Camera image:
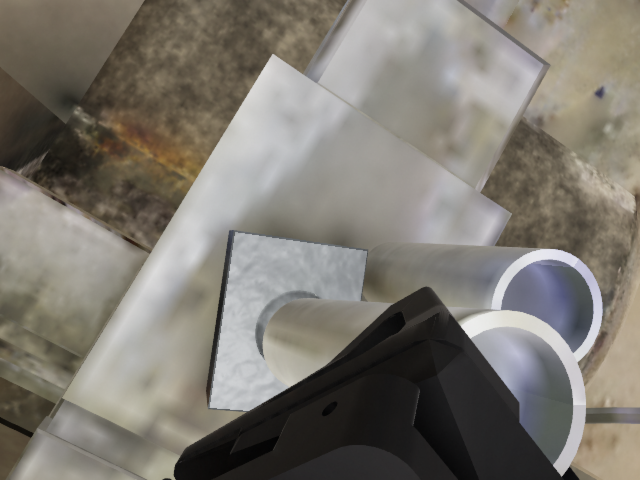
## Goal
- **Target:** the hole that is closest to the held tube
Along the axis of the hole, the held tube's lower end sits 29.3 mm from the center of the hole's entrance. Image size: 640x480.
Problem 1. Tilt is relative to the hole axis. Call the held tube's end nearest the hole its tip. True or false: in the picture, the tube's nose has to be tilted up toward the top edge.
True
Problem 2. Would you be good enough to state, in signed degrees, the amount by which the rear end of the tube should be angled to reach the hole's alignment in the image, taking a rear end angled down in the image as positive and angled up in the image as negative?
+5°
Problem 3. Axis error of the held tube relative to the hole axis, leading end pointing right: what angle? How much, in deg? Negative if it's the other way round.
-5
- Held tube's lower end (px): (306, 343)
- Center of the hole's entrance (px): (297, 332)
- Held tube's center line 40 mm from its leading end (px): (332, 351)
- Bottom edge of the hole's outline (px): (297, 374)
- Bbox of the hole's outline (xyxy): [255, 290, 337, 374]
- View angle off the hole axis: 14 deg
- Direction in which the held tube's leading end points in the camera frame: [-0.31, 0.08, 0.95]
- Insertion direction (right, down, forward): [-0.22, -0.01, 0.98]
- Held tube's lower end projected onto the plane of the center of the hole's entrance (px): (296, 333)
